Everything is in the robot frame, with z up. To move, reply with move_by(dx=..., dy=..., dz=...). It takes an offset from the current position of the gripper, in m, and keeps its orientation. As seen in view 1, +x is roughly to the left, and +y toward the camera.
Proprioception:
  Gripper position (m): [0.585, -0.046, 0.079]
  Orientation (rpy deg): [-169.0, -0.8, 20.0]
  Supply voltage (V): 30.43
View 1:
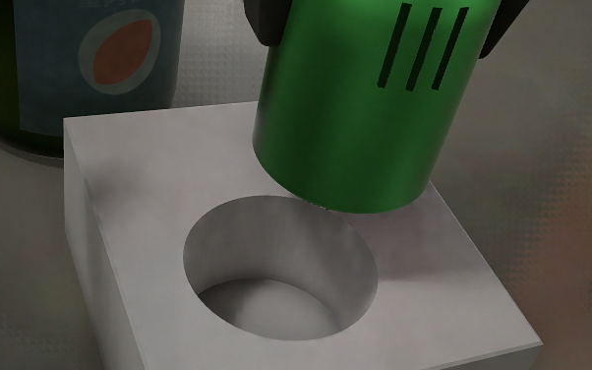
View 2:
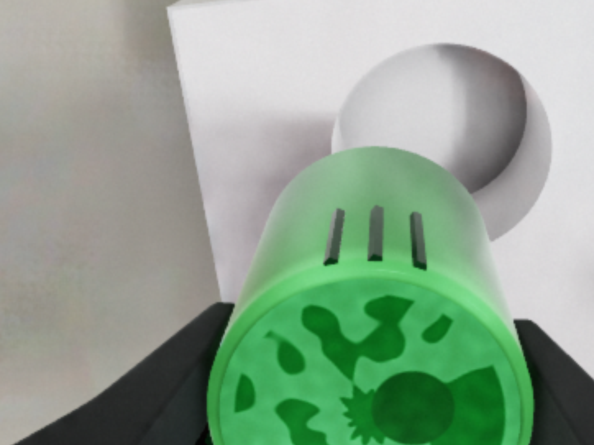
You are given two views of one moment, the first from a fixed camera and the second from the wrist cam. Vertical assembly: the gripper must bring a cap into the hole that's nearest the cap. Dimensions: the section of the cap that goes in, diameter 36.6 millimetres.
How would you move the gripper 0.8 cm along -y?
move_by(dx=0.000, dy=-0.008, dz=0.000)
